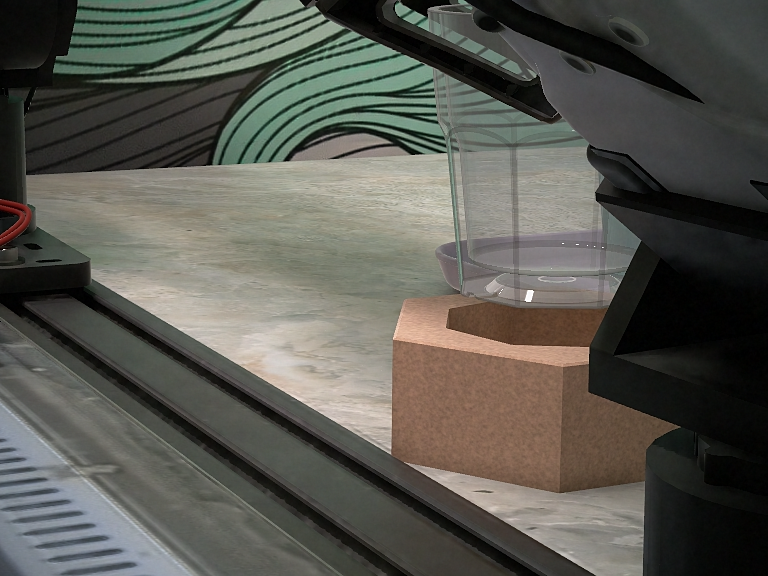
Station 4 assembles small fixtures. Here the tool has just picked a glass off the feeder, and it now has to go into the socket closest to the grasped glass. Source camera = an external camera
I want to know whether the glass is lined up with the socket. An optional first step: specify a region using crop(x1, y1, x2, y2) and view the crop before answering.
crop(358, 90, 768, 500)
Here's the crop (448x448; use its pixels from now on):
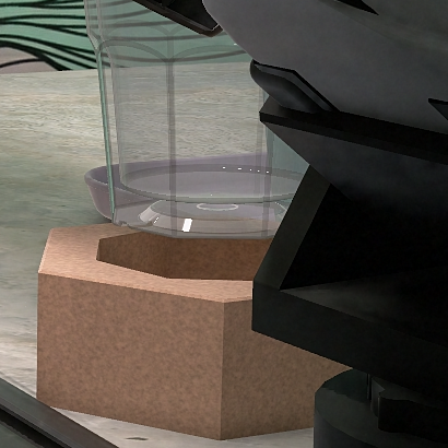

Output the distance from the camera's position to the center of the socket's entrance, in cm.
60.0 cm

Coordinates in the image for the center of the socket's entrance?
(219, 252)

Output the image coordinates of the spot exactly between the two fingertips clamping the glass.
(248, 7)

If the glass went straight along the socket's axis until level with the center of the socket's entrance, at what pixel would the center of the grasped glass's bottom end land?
(216, 228)

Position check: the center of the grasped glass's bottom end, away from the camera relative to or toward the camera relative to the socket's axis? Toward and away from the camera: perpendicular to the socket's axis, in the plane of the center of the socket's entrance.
Away

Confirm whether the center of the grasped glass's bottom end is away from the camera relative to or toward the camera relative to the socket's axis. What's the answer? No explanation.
Away

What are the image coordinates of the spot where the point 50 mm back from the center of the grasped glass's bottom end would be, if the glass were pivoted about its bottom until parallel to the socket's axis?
(222, 50)

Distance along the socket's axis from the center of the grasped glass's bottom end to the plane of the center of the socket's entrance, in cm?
0.27 cm

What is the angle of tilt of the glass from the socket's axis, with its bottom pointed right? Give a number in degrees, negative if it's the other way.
1

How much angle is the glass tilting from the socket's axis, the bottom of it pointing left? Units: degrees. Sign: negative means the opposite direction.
-1

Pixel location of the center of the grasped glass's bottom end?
(217, 219)

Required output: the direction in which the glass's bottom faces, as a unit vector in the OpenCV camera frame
[0.00, 0.98, 0.20]
